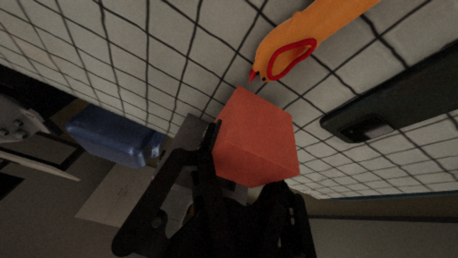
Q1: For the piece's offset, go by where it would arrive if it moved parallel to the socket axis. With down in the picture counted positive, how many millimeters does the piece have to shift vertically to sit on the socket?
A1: -5 mm

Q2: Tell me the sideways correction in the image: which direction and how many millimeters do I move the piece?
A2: Right, 4 mm

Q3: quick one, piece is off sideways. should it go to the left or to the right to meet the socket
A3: to the right
